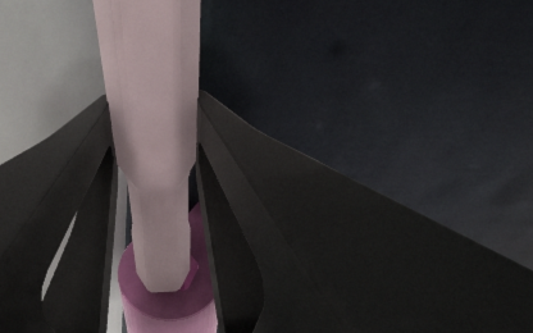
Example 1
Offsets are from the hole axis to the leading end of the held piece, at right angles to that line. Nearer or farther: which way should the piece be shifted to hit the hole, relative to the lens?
Farther

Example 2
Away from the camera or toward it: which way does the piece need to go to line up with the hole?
away

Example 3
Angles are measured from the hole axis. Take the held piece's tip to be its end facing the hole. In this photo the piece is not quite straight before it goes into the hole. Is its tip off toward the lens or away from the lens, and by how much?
Toward the lens, 2°

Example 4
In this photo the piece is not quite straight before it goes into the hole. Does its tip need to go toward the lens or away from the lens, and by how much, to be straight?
Away from the lens, 2°

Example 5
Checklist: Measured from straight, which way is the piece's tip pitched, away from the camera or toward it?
The tip is pitched 2° toward the camera.

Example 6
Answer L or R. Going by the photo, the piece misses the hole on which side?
L
